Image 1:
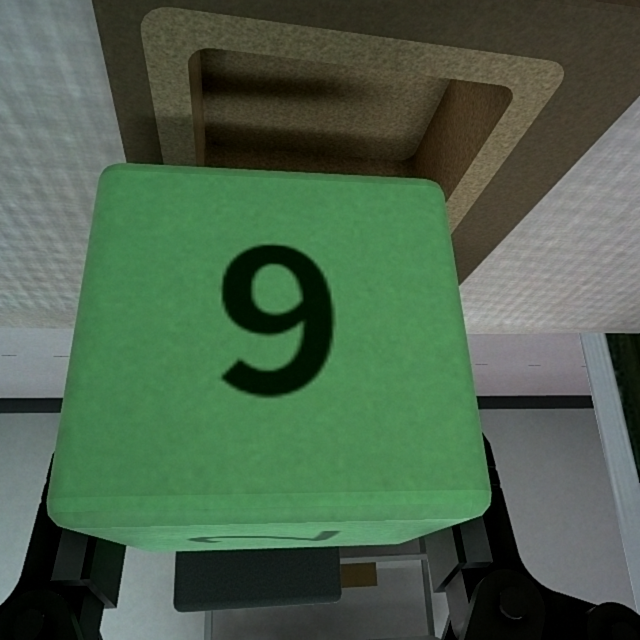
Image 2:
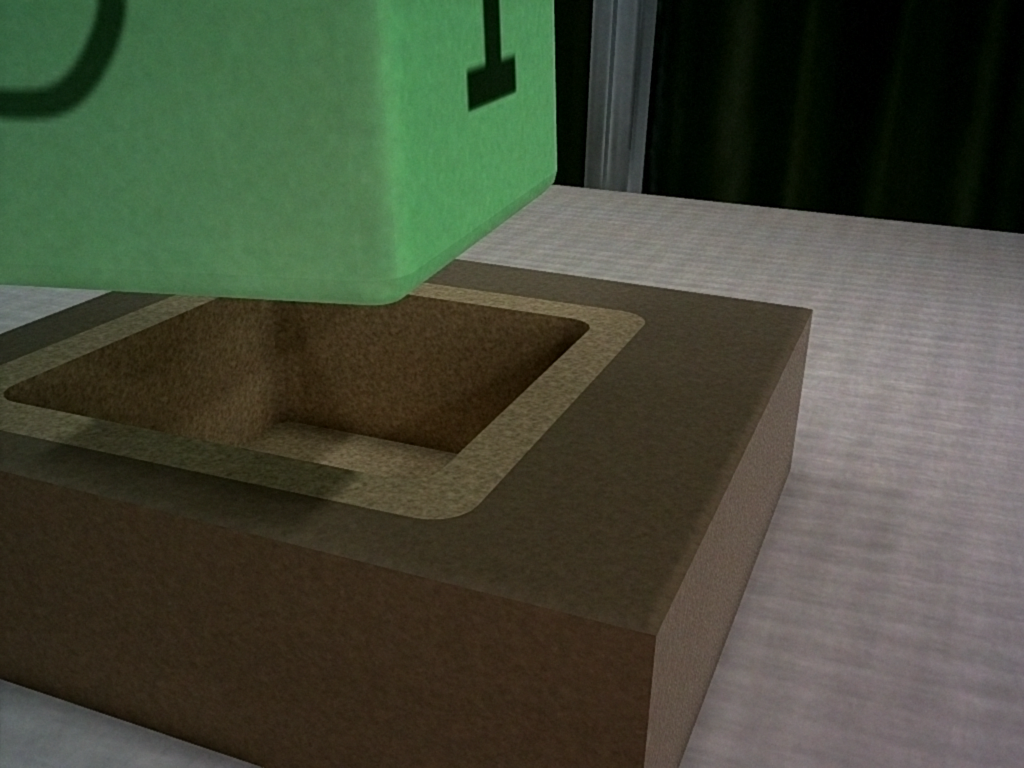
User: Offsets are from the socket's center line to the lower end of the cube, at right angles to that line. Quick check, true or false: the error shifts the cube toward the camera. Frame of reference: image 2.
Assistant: True
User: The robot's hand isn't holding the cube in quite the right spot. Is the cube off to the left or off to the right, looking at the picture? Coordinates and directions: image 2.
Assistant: It's off to the left.
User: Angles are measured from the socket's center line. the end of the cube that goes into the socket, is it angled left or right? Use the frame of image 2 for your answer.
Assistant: right
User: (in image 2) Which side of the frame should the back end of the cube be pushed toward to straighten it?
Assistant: Right
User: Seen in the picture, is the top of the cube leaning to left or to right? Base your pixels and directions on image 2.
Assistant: left
